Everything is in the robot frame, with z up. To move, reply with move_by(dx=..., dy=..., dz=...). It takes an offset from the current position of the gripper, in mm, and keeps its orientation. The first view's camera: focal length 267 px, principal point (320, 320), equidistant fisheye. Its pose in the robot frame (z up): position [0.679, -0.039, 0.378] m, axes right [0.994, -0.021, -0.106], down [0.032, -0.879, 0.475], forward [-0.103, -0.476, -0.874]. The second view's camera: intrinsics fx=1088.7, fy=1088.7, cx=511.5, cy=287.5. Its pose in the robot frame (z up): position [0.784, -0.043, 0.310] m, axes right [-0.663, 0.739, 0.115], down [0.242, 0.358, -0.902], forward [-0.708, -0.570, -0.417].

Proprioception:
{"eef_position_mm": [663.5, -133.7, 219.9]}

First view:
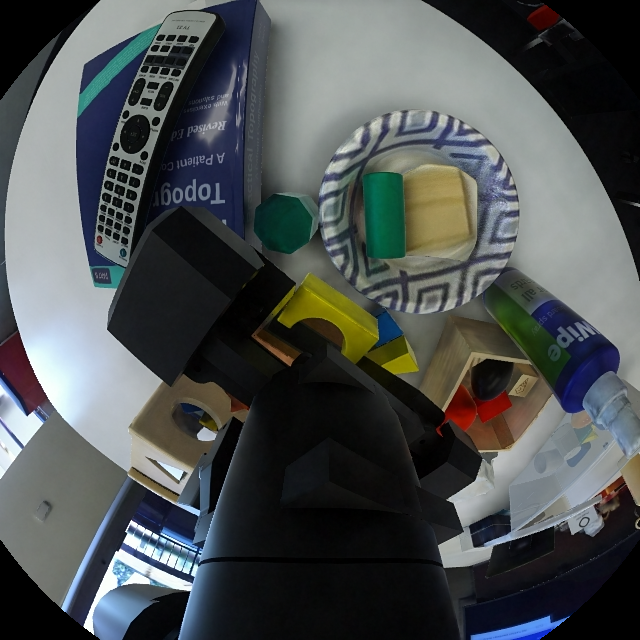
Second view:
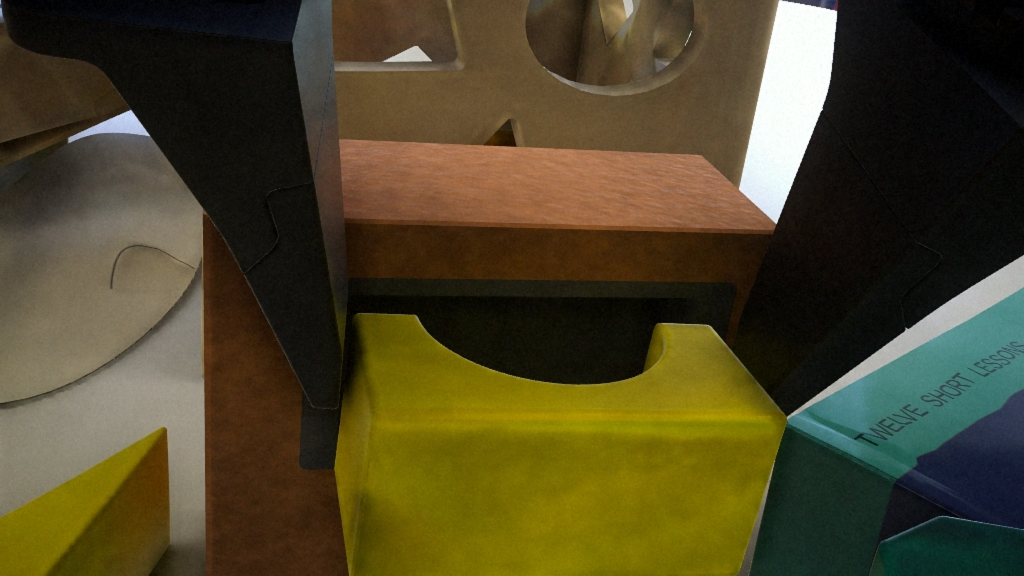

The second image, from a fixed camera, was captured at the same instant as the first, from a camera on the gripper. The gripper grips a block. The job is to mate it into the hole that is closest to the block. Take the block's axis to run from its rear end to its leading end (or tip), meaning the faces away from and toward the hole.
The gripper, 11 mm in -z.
move_by(dx=0.0, dy=0.0, dz=-11.0)
